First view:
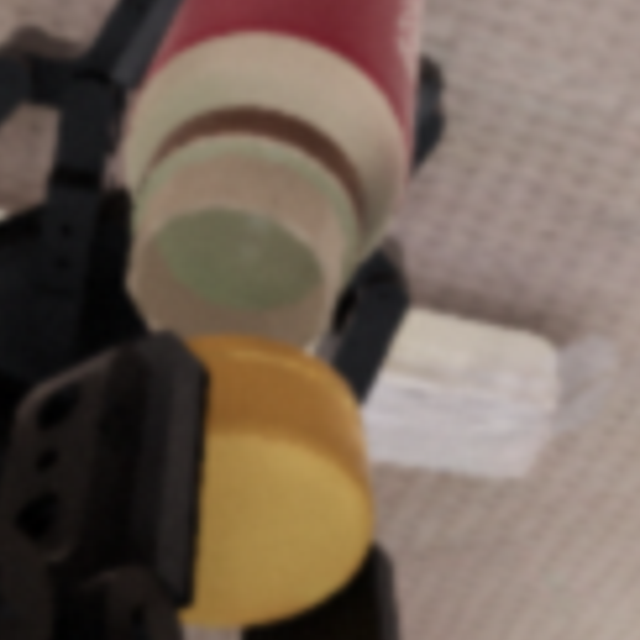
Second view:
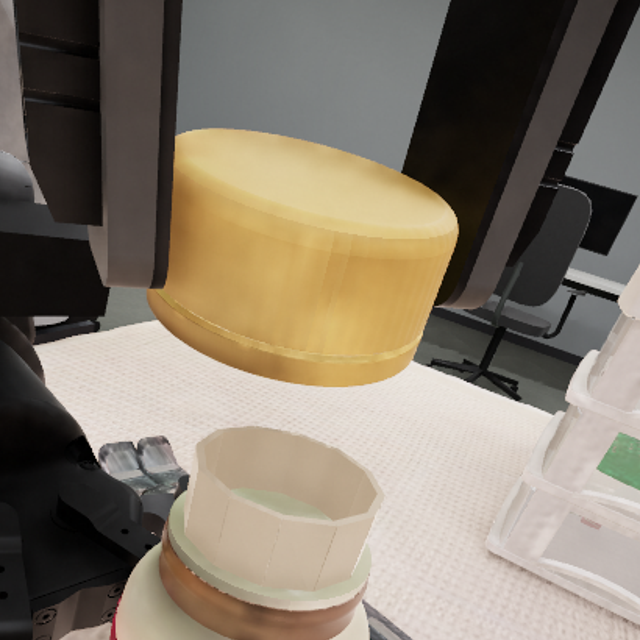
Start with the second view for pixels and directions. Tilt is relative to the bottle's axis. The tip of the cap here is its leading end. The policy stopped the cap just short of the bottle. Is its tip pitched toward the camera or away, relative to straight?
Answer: Its tip is pitched away from the camera.

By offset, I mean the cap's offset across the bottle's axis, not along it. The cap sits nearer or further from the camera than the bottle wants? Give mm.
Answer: Nearer, 2.2 mm.

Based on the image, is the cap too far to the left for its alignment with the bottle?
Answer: Yes

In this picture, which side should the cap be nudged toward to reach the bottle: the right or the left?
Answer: It should be nudged toward the right.

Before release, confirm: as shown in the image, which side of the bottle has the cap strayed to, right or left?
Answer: Left
